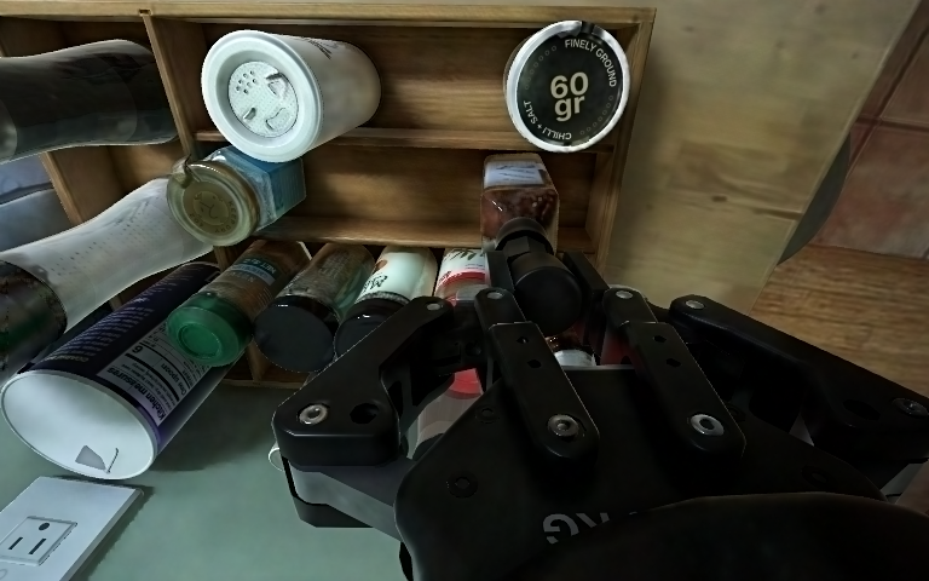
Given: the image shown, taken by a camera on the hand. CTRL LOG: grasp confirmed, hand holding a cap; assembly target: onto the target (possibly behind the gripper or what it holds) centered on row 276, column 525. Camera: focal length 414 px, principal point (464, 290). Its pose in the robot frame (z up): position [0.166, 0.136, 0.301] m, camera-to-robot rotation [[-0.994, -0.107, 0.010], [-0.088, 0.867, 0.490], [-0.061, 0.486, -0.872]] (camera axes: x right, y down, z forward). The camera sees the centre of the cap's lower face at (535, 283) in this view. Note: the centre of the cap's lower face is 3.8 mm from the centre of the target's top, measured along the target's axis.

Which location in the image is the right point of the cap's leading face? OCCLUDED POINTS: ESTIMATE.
(568, 276)
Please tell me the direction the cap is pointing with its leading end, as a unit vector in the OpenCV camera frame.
[-0.03, -0.36, 0.93]
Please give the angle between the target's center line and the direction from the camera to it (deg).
27.4
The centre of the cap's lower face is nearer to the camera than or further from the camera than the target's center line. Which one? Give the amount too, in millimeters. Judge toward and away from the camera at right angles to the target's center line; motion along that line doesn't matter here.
2.1 mm further
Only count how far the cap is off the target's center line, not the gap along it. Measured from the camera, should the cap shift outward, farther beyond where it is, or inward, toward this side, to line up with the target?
Inward
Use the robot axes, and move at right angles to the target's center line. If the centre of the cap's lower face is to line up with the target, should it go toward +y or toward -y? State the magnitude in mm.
1.0 mm -y
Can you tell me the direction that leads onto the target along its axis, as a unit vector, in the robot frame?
[0.00, 0.00, -1.00]
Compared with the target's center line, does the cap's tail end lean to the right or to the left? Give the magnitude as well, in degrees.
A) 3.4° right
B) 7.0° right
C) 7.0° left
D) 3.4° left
B
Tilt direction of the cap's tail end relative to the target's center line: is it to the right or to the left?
right
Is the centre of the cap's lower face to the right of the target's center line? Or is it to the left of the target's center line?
right
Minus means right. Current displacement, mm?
-3.2 mm
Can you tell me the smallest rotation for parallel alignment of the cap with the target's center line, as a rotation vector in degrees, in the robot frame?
[-8, 5, 0]
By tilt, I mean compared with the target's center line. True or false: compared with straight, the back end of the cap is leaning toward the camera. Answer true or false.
true
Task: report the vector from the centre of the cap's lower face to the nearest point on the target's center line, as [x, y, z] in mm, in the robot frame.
[3.6, -1.0, 0.0]
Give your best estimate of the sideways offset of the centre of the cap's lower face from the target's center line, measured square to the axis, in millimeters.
3.8
